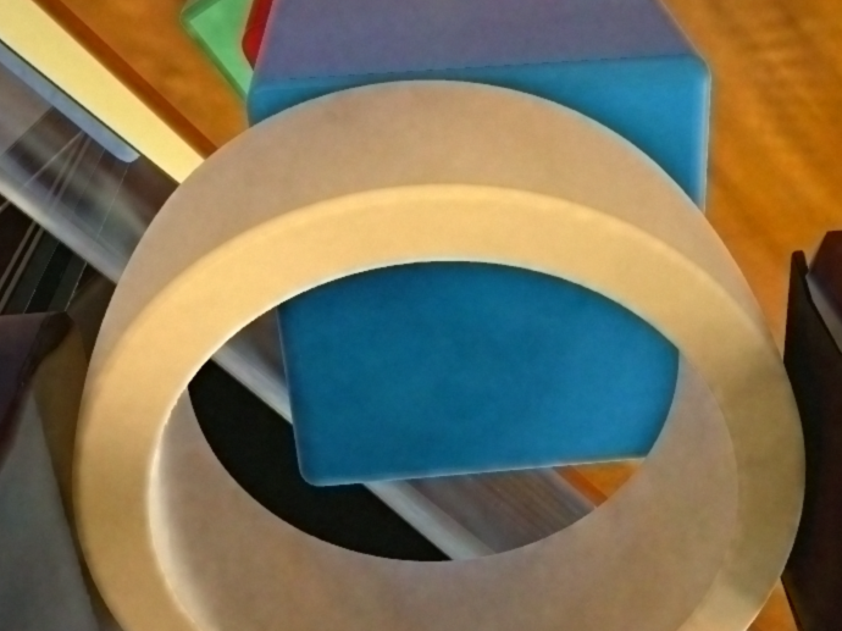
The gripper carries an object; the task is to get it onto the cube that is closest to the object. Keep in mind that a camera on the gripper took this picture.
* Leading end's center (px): [437, 372]
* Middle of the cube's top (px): [492, 296]
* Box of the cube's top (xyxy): [238, 59, 718, 497]
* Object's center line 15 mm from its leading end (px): [452, 523]
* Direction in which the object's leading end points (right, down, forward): [-0.11, -0.50, 0.86]
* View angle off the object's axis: 34°
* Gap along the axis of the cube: 0.0027 m
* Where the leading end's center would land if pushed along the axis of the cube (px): [435, 350]

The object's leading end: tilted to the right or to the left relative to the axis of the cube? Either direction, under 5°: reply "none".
none

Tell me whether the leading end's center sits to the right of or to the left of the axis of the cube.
Left

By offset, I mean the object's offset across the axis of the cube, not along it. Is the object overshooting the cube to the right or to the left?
left

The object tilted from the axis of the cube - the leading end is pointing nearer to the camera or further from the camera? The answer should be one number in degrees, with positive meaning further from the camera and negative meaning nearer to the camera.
-1

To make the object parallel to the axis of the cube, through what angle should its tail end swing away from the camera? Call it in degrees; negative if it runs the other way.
-1

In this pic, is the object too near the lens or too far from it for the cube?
Too far

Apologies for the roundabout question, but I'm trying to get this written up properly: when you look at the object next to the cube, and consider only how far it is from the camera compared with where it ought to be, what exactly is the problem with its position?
It's too far from the camera
